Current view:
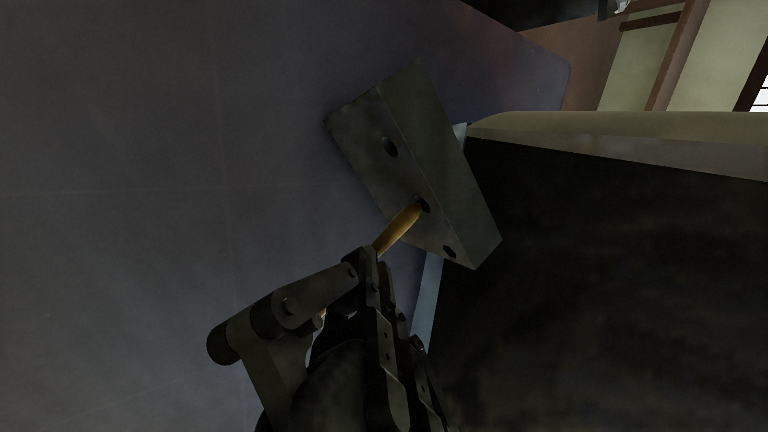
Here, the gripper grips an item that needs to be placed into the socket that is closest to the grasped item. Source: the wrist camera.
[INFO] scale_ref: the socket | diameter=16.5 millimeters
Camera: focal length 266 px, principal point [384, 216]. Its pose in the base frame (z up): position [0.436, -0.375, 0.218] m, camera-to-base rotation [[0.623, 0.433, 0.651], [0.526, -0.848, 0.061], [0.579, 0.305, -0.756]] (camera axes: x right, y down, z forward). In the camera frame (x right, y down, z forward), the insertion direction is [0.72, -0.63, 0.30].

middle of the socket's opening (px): [422, 204]
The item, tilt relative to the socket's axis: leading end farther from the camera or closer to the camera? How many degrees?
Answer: farther, 2°
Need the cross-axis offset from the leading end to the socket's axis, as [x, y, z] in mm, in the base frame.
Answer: [1.2, -0.5, 1.3]
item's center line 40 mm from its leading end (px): [384, 241]
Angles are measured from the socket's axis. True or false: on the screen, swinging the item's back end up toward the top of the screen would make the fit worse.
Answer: False
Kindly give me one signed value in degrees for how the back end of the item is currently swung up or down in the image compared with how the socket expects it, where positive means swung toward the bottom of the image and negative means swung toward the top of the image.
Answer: +4°
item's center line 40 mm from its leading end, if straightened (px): [381, 238]
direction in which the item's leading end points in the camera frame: [0.67, -0.67, 0.33]
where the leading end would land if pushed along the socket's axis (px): [420, 202]
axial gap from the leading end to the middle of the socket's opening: 2.1 mm
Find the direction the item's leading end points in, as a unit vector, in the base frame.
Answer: [0.34, 0.94, -0.07]
